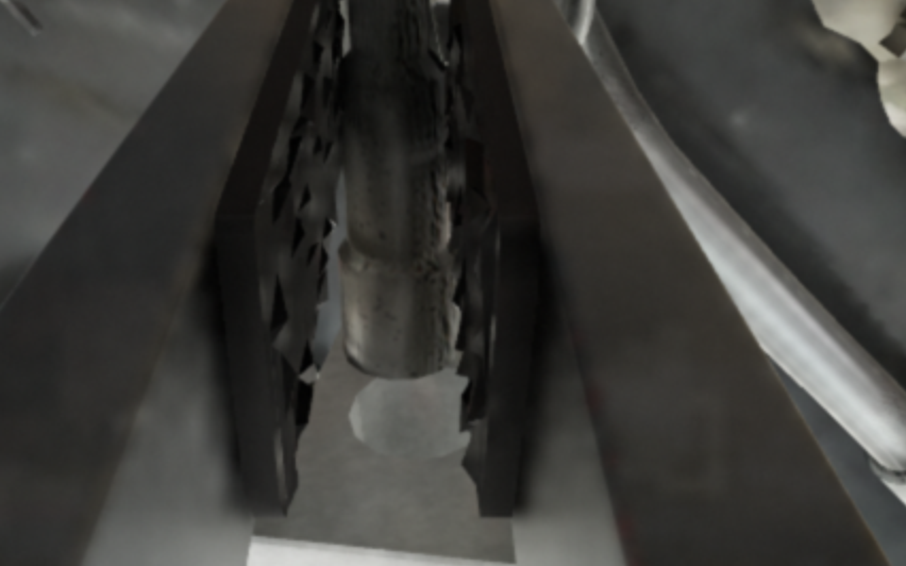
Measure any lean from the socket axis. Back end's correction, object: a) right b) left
b
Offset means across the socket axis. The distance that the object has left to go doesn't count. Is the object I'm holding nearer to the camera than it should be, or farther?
It's nearer than it should be.
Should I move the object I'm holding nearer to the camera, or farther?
I should move it farther.
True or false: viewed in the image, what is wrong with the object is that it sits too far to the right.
False
